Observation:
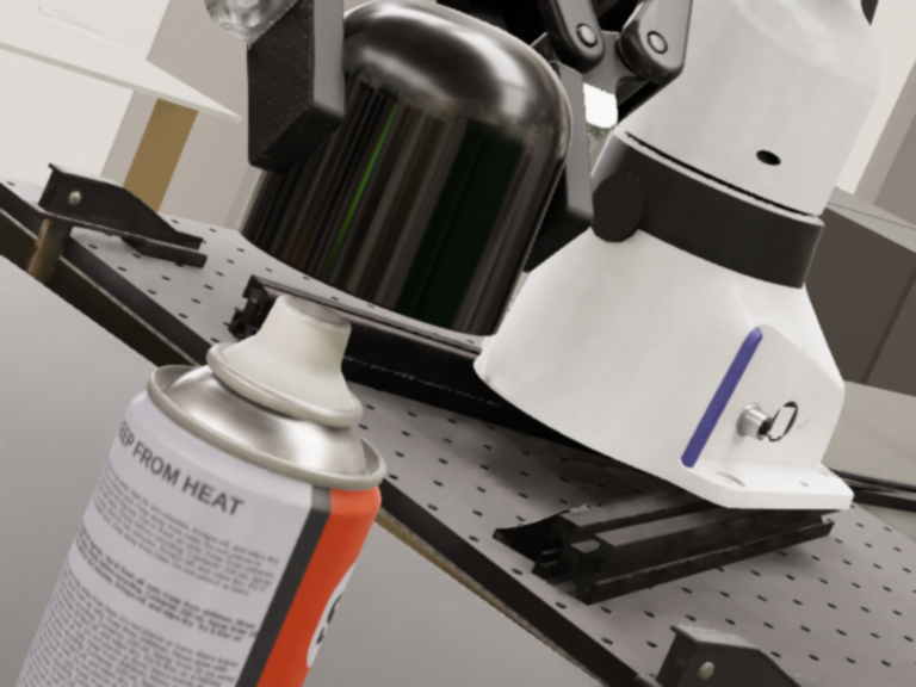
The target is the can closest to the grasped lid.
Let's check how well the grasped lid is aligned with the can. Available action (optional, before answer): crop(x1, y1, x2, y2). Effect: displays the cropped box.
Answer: crop(140, 0, 560, 420)
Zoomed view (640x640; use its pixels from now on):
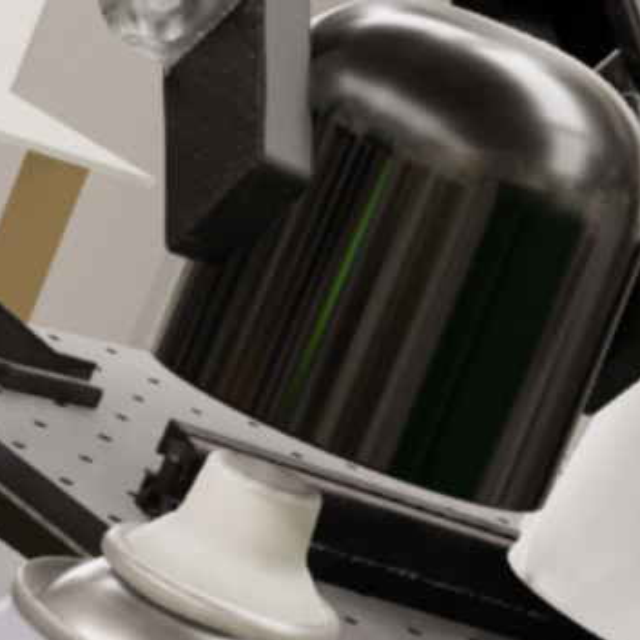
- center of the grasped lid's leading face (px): (346, 426)
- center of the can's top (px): (267, 472)
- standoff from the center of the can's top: 10.9 mm
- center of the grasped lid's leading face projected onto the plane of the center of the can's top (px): (312, 505)

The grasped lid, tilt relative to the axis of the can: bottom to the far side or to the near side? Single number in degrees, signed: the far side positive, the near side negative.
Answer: -2

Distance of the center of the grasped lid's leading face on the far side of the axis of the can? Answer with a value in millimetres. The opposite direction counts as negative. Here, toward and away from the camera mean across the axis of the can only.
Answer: -7.7

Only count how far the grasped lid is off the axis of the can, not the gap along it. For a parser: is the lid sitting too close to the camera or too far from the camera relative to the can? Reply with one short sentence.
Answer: It is too close to the camera.

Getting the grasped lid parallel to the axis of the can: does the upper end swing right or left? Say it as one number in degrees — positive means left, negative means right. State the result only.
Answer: -1
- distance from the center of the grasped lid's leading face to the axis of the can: 10.3 mm
